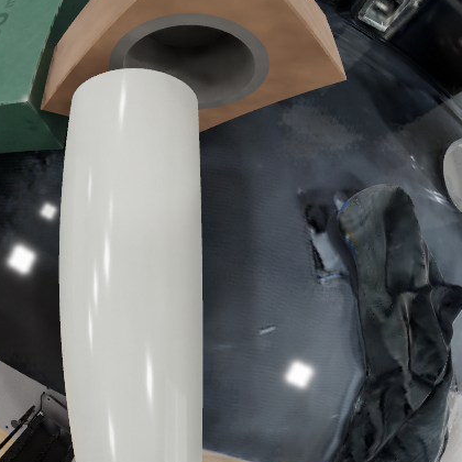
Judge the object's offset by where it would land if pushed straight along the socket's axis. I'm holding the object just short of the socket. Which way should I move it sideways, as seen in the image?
Right.
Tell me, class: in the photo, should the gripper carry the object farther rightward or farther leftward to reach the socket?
It should carry it farther rightward.
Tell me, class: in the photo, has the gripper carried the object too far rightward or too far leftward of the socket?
It has carried it too far leftward.
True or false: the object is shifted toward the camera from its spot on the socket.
False
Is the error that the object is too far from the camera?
Yes
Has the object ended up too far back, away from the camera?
Yes
